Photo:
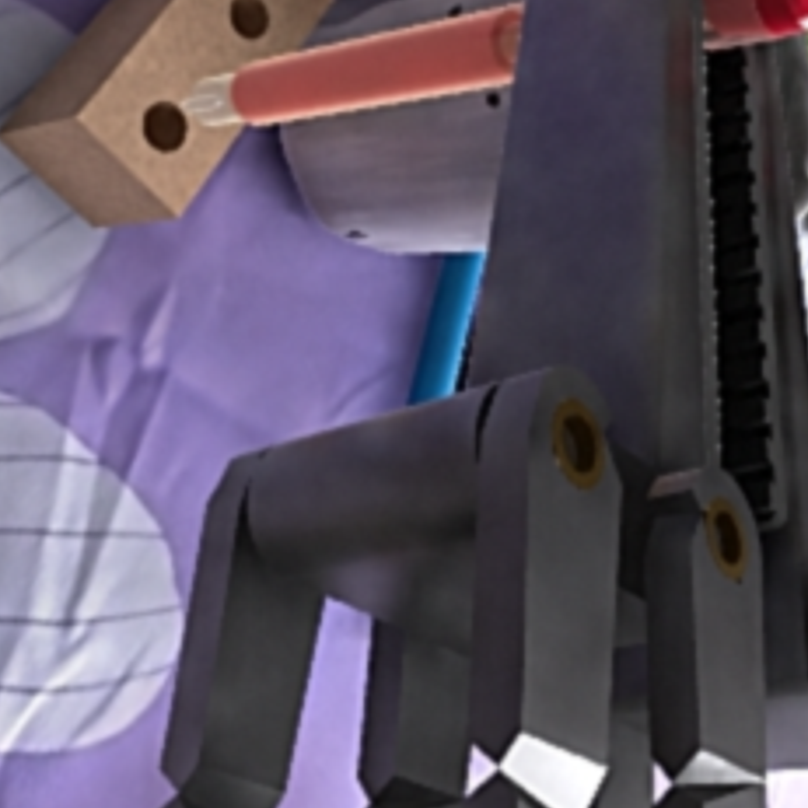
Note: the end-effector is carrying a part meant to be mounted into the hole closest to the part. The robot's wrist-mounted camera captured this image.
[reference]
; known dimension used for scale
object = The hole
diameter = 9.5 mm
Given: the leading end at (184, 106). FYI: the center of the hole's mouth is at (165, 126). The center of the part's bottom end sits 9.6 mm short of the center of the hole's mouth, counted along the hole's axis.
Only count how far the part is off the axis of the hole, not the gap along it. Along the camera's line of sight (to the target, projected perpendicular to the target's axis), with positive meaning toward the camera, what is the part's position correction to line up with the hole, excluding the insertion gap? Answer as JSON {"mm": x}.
{"mm": -1.7}
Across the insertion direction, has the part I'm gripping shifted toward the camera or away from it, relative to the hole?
It has shifted toward the camera.
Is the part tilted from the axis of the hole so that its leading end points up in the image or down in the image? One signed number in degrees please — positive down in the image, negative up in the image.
-1
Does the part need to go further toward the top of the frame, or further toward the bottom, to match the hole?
Further toward the bottom
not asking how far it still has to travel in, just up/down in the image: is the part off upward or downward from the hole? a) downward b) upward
b
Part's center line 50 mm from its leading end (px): (375, 69)
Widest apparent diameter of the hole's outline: 52 px
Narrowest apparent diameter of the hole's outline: 45 px
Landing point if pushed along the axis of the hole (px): (154, 113)
